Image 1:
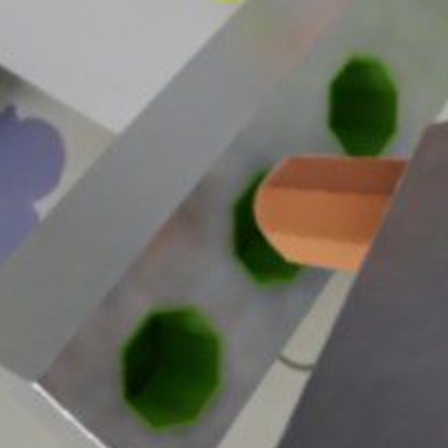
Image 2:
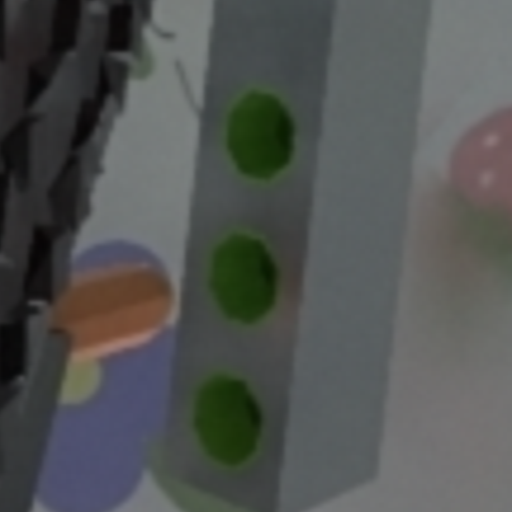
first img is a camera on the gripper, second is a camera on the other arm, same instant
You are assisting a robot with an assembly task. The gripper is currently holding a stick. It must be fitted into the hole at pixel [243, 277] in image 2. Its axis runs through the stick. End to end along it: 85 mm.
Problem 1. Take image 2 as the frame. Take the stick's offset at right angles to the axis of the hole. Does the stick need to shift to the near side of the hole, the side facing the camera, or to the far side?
near
